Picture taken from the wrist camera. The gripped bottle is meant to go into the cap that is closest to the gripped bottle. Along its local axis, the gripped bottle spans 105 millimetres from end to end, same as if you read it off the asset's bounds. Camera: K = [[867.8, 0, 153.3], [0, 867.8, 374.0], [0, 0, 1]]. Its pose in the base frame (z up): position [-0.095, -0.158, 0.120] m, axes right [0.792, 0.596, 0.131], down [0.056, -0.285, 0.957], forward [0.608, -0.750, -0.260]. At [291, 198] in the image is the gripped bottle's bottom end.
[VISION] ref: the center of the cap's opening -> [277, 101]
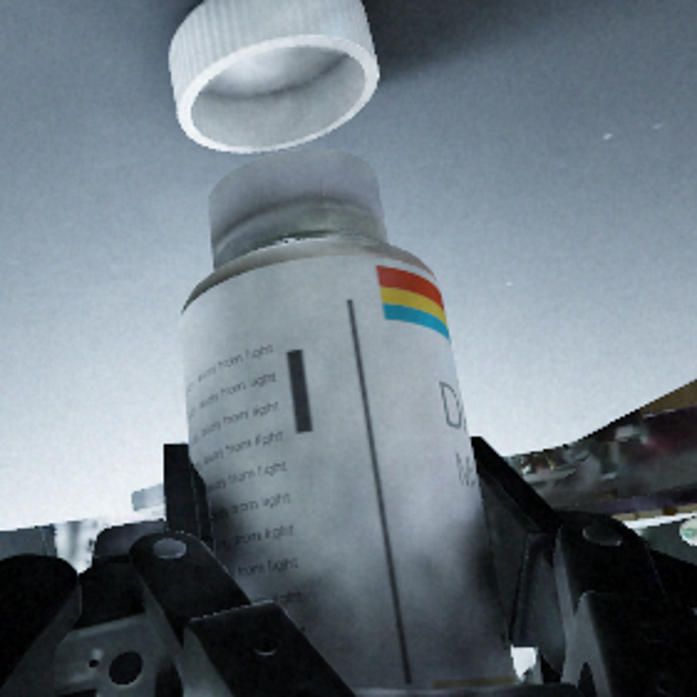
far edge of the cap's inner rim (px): [285, 143]
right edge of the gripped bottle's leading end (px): [377, 183]
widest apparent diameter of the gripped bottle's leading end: 172 px
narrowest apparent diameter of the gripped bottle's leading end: 88 px
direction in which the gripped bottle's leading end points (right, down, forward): [-0.06, -0.93, 0.35]
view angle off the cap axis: 59°
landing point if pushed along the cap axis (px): [278, 131]
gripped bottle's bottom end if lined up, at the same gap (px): [290, 172]

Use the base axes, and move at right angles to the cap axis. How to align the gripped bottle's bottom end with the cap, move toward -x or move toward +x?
-x

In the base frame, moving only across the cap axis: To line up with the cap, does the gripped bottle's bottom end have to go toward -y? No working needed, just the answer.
no

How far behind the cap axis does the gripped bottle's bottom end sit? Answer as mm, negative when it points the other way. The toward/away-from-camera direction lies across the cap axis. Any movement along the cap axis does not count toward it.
11.6

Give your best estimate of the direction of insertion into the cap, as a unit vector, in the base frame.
[0.00, 0.00, -1.00]

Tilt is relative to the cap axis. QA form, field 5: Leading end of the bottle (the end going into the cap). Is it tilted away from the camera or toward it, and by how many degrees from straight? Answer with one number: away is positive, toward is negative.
6°

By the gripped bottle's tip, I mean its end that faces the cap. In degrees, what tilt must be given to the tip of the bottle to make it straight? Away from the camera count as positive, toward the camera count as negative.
-6°

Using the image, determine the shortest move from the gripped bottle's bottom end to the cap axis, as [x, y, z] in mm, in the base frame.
[-8.5, 8.0, 0.0]

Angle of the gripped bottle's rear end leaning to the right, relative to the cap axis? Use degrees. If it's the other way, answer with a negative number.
-3

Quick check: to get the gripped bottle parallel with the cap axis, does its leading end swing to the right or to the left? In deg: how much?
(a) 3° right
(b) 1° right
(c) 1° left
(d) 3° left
d

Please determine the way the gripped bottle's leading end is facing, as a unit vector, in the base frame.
[0.11, -0.03, -0.99]
